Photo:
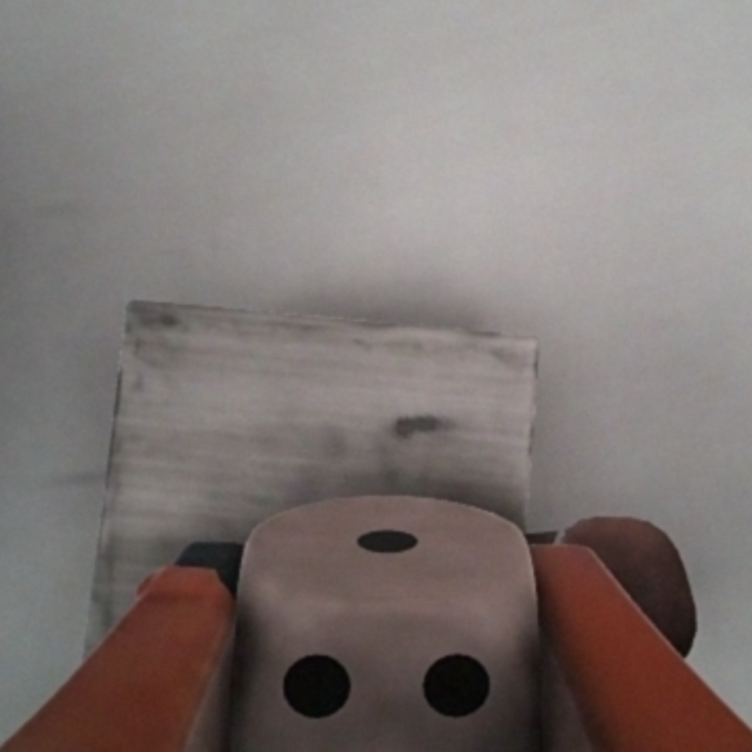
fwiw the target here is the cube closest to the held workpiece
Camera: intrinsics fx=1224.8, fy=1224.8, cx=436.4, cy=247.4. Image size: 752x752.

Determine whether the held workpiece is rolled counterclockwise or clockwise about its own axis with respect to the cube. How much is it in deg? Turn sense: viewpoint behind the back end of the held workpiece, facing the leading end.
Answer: 5 degrees counterclockwise
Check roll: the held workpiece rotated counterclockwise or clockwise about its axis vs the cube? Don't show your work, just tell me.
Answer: counterclockwise
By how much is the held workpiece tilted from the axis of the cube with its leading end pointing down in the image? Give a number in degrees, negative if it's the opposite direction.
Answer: -16
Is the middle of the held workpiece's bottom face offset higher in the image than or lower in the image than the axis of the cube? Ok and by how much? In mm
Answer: 8.1 mm lower
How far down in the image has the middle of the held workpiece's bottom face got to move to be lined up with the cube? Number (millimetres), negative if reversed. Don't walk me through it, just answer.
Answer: -8.1
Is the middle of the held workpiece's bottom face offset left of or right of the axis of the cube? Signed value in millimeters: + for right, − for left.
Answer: +8.2
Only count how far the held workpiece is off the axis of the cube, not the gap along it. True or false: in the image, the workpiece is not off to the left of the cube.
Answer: True
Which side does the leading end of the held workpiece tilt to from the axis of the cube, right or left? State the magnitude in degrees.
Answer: 1 degree left
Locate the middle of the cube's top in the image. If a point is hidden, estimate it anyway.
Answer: (313, 528)
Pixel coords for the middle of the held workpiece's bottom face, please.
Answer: (385, 614)
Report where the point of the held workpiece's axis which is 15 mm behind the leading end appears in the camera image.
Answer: (385, 685)
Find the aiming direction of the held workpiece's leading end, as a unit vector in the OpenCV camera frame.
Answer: [-0.04, -0.14, 0.99]
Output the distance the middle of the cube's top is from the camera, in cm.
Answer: 14.2 cm
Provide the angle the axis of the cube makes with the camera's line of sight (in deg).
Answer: 6
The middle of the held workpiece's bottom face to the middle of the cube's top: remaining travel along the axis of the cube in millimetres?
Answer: Hard to tell from nearly end-on: roughly 0 to 14 mm. A look from the side would settle it.
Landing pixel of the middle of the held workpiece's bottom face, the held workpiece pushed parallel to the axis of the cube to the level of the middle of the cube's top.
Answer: (385, 602)
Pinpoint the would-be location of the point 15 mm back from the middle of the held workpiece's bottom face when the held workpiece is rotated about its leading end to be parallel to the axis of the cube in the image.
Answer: (384, 638)
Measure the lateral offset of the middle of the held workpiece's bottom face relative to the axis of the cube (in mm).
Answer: 11.6
